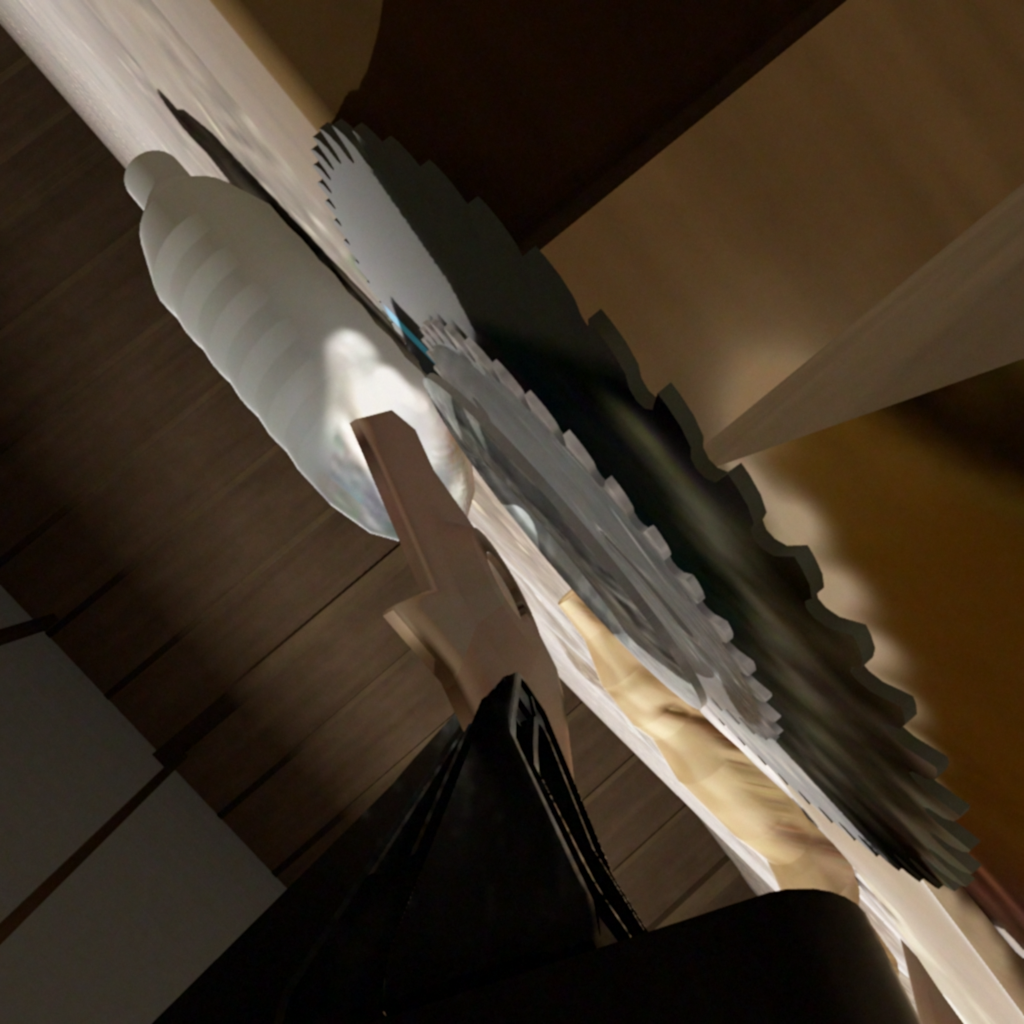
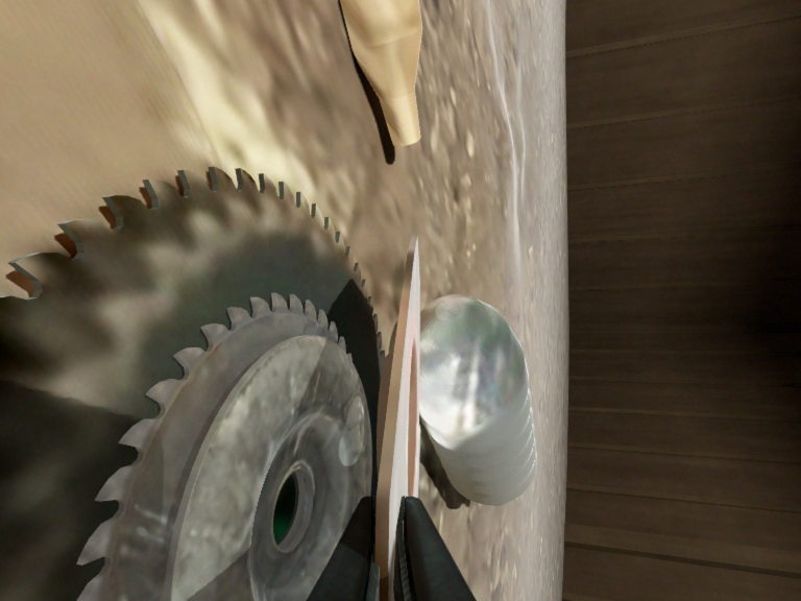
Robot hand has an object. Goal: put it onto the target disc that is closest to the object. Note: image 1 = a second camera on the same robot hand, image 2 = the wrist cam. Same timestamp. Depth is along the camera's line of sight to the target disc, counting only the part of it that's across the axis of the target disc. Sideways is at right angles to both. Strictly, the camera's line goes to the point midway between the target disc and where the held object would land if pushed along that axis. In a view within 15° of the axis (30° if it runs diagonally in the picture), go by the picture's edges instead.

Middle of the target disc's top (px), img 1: [558, 564]
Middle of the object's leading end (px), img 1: [507, 587]
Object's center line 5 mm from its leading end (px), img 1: [491, 595]
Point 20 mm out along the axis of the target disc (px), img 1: [492, 621]
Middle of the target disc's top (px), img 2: [310, 502]
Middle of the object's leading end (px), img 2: [385, 419]
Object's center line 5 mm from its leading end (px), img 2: [401, 420]
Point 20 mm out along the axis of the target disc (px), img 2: [381, 511]
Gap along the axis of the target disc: 13 mm
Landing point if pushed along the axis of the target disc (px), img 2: [345, 416]
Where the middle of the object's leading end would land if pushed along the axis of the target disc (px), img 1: [543, 556]

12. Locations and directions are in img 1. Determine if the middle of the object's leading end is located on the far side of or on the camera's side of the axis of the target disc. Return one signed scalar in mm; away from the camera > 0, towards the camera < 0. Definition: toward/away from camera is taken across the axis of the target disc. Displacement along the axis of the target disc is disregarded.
28

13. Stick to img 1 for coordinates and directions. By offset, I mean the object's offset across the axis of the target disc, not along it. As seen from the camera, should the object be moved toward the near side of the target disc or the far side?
near

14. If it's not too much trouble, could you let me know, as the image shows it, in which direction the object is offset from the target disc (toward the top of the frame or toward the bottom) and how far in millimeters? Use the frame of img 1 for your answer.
Toward the top of the frame, 4 mm

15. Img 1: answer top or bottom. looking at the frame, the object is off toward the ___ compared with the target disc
top

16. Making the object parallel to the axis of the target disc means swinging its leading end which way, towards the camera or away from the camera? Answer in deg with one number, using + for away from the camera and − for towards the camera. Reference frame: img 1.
8
